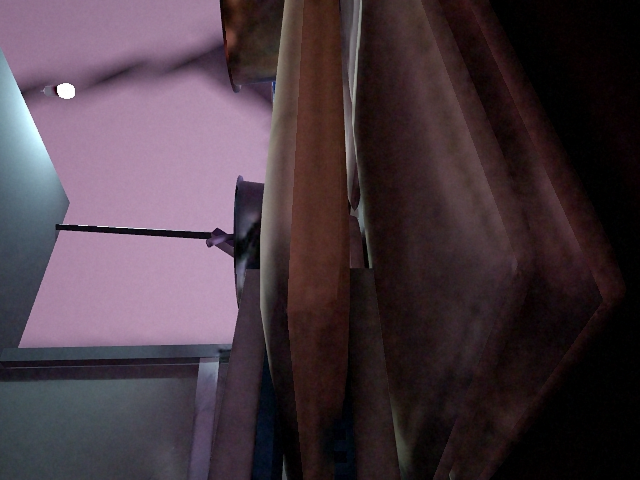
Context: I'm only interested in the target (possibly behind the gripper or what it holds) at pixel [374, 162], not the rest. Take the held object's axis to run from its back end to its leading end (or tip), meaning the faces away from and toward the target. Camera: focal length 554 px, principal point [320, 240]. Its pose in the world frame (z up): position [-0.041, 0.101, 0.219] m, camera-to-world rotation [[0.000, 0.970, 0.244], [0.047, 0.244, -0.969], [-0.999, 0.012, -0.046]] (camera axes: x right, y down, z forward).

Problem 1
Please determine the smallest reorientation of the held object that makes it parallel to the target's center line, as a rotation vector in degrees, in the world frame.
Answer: [-3, -1, 0]
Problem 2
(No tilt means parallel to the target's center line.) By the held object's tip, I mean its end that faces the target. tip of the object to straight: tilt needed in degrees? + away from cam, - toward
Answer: +3°
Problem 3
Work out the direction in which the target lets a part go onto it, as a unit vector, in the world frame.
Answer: [0.00, 0.00, -1.00]
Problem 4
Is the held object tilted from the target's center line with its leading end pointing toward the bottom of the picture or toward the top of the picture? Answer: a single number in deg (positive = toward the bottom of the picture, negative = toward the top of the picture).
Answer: 0
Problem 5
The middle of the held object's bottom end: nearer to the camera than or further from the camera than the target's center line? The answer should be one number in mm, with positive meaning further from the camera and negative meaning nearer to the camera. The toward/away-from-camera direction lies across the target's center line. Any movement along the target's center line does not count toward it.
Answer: -3.6
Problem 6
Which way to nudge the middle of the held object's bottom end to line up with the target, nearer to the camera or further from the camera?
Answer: further
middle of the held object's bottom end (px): [340, 165]
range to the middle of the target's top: 17.2 cm
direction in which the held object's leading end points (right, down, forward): [1.00, -0.01, -0.01]
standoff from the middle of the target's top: 10.6 mm
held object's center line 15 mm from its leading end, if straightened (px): [290, 165]
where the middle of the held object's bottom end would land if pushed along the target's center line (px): [375, 165]
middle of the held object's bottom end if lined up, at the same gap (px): [339, 162]
